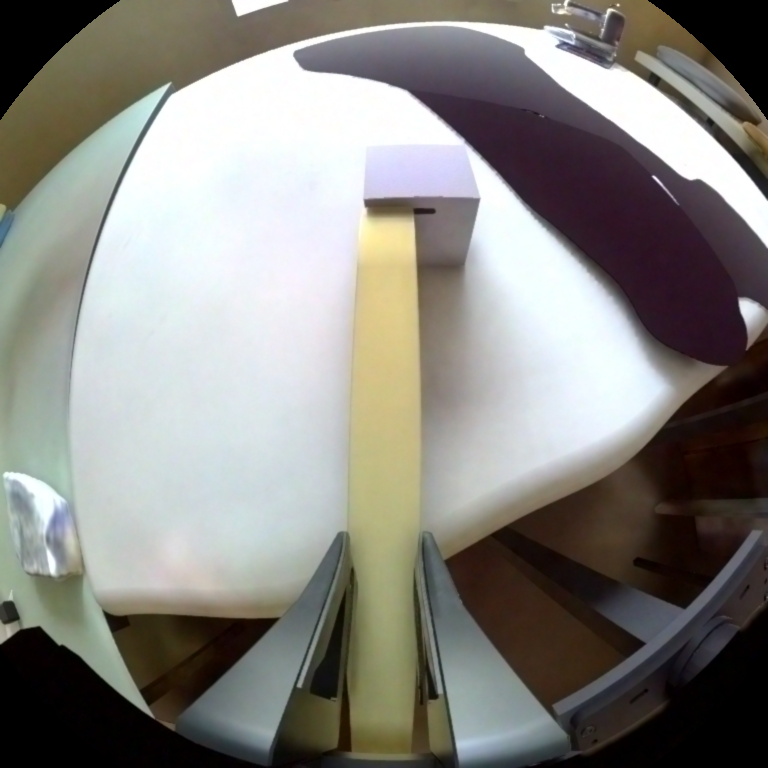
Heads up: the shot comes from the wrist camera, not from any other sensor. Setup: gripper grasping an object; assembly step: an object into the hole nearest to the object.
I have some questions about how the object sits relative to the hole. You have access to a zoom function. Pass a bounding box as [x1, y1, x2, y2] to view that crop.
[240, 150, 460, 370]
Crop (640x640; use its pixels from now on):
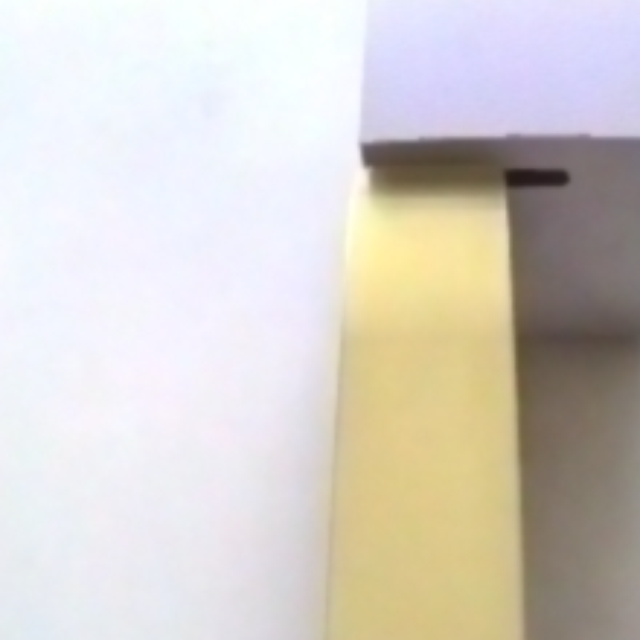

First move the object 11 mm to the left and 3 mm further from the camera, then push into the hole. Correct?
No. That move goes the wrong way. Shift the object 11 mm to the right and 3 mm further from the camera. Then push it straight in.

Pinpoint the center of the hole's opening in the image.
(491, 178)

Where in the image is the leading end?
(428, 171)

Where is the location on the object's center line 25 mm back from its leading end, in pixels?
(427, 276)

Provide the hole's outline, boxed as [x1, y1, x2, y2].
[412, 169, 570, 189]

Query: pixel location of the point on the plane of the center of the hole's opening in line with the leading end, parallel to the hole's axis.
(428, 168)

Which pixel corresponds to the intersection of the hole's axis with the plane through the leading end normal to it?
(491, 181)
